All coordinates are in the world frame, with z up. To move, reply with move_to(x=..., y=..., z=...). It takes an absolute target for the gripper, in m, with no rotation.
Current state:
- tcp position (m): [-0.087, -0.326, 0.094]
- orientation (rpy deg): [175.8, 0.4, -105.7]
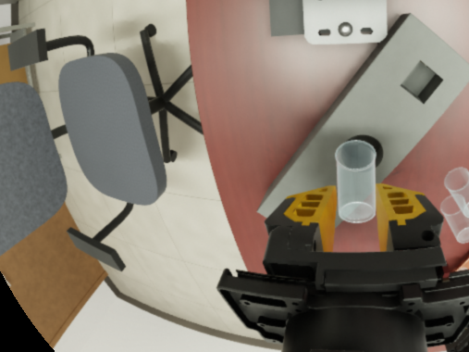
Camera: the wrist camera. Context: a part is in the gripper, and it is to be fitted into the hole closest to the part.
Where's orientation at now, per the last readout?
[175.8, 0.4, -105.7]
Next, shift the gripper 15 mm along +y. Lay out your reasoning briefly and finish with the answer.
Now at [-0.087, -0.326, 0.094]
Move by [0.000, 0.015, 0.000]
x: -0.087 + 0.000 = -0.087
y: -0.326 + 0.015 = -0.311
z: 0.094 + 0.000 = 0.094
=> move_to(x=-0.087, y=-0.311, z=0.094)
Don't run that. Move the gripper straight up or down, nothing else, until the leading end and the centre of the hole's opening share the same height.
move_to(x=-0.087, y=-0.326, z=0.080)
